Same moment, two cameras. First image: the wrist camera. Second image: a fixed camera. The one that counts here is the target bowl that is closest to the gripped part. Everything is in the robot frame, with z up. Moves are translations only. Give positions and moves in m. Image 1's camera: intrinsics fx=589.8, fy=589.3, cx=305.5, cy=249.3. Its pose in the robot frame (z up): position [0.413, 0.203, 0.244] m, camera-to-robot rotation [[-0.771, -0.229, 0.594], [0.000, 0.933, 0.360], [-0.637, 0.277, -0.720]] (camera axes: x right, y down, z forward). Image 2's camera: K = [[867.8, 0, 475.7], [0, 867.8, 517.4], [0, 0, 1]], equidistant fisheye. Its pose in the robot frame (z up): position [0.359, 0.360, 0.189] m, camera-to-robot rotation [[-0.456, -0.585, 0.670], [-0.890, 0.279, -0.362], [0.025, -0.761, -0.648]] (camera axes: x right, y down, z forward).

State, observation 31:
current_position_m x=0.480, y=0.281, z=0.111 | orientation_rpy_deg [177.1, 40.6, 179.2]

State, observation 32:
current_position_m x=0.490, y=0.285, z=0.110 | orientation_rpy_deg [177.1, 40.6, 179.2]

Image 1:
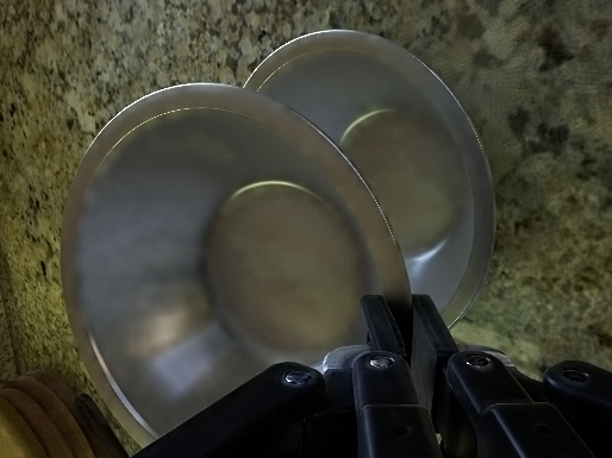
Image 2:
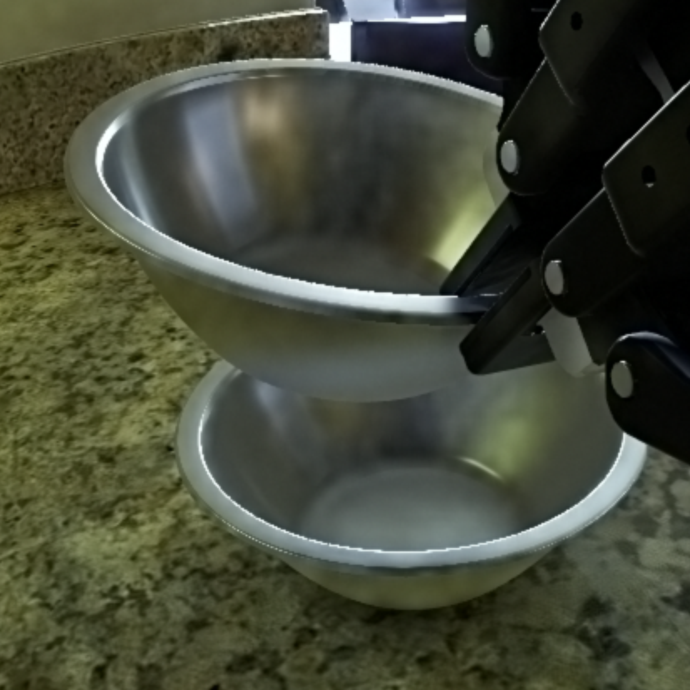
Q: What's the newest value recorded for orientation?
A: [177.1, 40.6, 179.2]

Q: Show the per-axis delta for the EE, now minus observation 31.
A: x=0.010, y=0.004, z=-0.001

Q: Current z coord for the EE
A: 0.110
